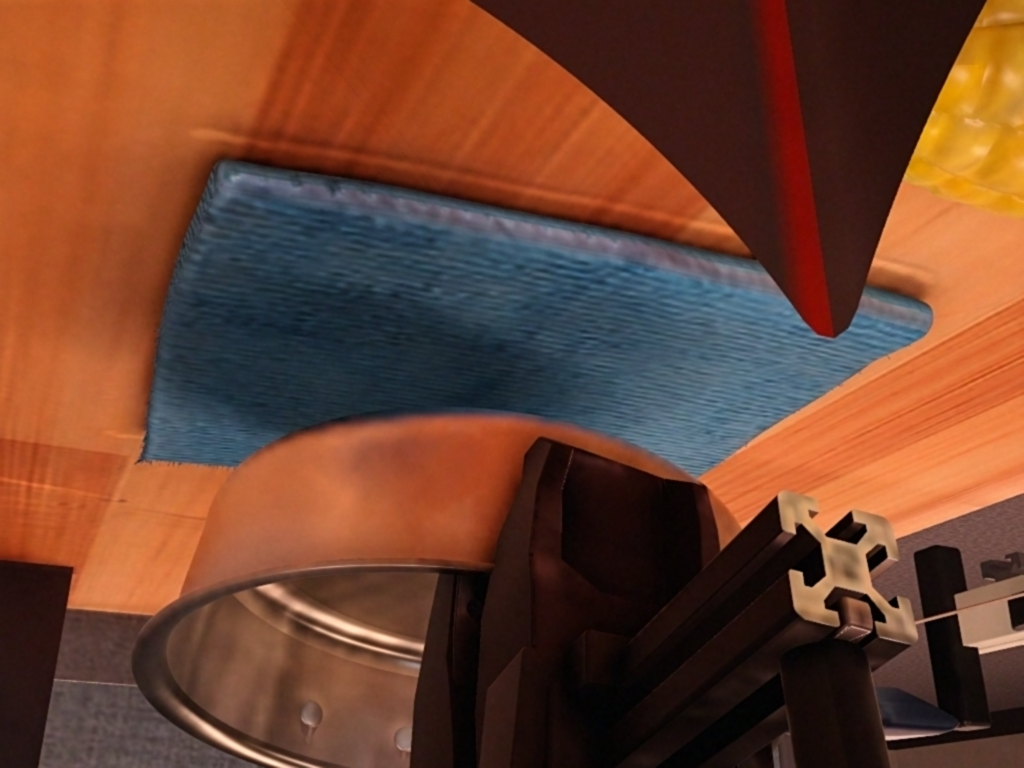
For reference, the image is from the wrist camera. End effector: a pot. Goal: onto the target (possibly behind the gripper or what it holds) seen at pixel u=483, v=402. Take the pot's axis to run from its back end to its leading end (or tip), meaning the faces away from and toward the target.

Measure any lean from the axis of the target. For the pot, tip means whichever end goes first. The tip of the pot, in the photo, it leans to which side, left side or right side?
right
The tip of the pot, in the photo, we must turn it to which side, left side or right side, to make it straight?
left
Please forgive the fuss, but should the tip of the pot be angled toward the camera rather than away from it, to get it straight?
Yes
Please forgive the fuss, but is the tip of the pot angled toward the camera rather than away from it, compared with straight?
No
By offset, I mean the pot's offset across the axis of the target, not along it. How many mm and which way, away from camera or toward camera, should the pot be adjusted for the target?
1 mm toward the camera.
